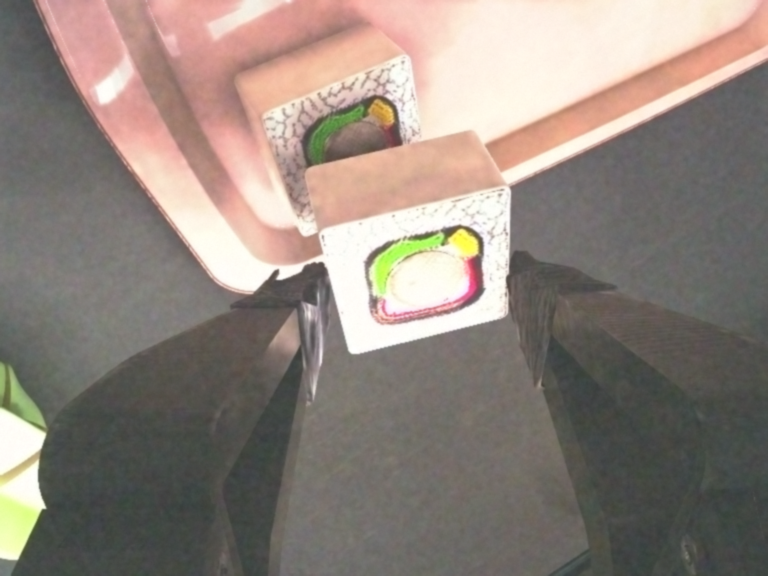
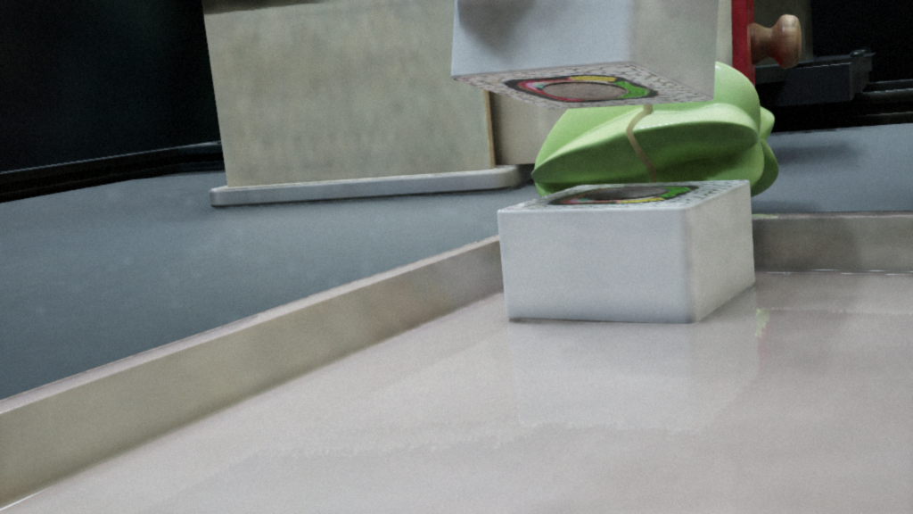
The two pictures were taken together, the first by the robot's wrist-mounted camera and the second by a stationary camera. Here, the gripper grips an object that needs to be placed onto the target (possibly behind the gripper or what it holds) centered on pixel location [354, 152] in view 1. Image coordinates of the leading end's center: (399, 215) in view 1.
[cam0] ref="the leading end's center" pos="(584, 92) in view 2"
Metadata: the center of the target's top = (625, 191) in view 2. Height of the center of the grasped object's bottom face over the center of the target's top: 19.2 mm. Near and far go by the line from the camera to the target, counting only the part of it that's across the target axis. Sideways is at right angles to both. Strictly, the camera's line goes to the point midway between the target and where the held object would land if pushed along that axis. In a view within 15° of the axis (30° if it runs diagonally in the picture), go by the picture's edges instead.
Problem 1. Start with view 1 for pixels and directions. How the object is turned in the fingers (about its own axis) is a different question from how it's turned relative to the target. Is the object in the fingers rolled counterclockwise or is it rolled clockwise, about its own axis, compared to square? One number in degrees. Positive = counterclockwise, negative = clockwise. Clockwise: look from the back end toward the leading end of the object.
6.2
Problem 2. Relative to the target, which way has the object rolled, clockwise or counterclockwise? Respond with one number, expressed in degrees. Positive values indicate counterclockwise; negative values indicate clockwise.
-3.3
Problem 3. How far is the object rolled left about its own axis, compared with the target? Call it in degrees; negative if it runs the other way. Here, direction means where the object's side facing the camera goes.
-3.3
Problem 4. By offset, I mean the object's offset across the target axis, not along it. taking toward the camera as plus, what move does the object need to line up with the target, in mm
+6.5 mm
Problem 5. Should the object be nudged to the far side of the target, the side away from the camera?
No
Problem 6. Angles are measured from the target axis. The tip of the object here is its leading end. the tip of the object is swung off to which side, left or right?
right
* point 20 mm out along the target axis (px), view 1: (391, 198)
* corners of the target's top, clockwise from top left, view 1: (258, 116), (411, 51), (431, 182), (303, 241)
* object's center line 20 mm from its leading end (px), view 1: (422, 275)
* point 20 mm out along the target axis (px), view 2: (618, 84)
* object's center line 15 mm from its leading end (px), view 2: (588, 13)
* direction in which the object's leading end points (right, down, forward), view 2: [-0.06, 1.00, -0.02]
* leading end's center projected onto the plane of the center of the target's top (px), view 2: (591, 193)
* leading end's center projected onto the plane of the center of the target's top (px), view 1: (364, 172)
